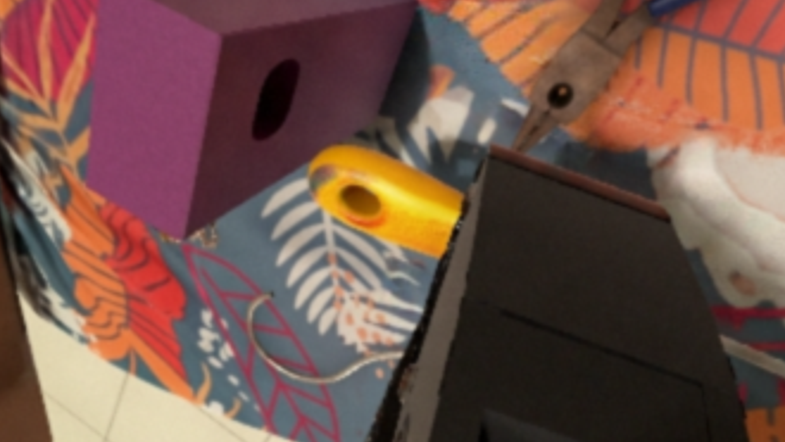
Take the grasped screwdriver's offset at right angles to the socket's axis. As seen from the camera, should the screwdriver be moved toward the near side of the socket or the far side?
near
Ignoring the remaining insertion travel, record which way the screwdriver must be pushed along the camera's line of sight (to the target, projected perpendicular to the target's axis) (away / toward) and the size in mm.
Toward, 9 mm
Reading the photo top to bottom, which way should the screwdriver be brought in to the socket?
Toward the top
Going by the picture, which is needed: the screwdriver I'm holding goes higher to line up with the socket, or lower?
higher
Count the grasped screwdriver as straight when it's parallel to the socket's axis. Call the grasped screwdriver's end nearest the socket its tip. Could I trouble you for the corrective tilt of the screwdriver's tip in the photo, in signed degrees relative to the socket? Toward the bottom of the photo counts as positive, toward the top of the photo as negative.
-5°
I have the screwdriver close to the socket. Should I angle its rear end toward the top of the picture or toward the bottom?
Bottom
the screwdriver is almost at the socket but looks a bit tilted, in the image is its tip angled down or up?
its tip is angled down.
